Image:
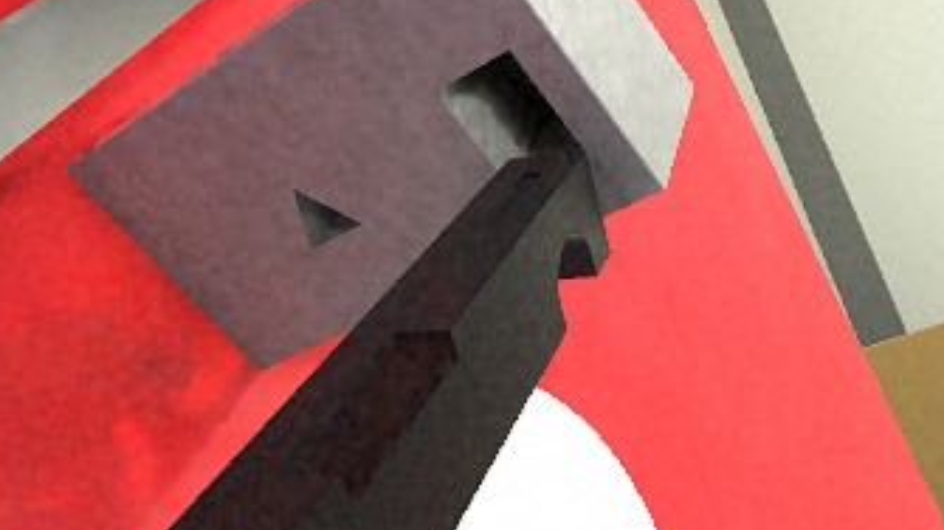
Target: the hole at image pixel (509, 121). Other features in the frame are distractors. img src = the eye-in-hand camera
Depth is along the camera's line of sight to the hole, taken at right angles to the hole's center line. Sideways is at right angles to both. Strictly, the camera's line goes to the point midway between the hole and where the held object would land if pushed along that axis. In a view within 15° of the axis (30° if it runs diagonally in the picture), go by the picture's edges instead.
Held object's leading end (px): (560, 205)
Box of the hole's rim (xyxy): [435, 49, 584, 187]
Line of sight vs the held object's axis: 34°
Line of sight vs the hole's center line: 36°
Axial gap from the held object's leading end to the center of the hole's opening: 4.8 mm
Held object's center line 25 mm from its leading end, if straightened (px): (533, 267)
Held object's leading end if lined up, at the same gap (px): (503, 130)
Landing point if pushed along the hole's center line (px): (565, 195)
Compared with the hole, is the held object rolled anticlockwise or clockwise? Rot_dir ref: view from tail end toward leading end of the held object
Clockwise
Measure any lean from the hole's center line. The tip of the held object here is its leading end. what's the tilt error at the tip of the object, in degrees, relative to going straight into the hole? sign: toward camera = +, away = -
-5°
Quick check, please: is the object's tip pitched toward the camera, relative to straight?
No
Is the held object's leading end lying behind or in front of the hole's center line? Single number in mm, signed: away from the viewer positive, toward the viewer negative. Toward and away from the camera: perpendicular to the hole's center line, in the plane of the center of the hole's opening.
13.0
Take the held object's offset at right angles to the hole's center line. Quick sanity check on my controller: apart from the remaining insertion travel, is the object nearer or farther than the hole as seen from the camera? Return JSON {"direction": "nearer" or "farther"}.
{"direction": "farther"}
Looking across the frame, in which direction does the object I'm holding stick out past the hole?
To the right.
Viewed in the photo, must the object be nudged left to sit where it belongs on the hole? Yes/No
Yes
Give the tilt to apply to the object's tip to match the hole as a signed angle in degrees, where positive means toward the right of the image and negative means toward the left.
-7°
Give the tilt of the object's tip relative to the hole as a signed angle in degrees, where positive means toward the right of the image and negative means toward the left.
+7°
